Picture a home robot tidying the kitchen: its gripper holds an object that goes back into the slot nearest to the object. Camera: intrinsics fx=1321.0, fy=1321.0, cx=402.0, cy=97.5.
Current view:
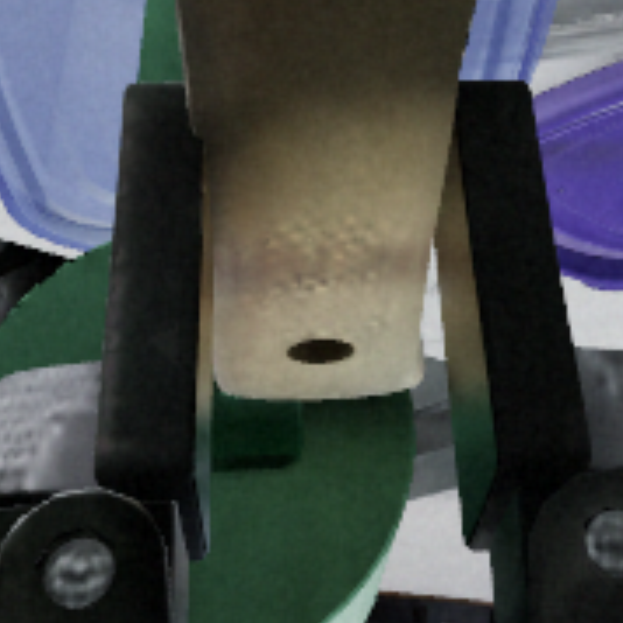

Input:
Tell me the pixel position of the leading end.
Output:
(321, 378)
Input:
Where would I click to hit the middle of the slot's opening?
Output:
(187, 432)
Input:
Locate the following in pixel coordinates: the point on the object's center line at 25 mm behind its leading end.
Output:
(323, 304)
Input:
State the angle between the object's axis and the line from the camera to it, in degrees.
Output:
20
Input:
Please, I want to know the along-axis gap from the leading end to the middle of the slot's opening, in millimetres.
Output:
2.6
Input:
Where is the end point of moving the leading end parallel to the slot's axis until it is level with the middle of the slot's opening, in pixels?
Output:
(320, 384)
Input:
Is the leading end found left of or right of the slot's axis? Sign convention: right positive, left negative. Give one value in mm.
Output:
18.2
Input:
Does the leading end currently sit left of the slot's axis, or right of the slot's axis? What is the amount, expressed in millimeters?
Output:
18.2 mm right
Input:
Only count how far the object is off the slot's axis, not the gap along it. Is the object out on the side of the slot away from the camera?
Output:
Yes
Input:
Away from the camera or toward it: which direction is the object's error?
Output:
Away from the camera.
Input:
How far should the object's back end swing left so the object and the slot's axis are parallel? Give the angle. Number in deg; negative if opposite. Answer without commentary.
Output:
0
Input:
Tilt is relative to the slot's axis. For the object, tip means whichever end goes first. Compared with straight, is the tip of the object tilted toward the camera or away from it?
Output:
The tip is tilted 3° toward the camera.
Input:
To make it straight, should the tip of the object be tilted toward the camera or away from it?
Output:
The tip should be tilted 3° away from the camera.
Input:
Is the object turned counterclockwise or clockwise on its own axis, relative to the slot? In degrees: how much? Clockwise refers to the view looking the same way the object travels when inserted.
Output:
0°
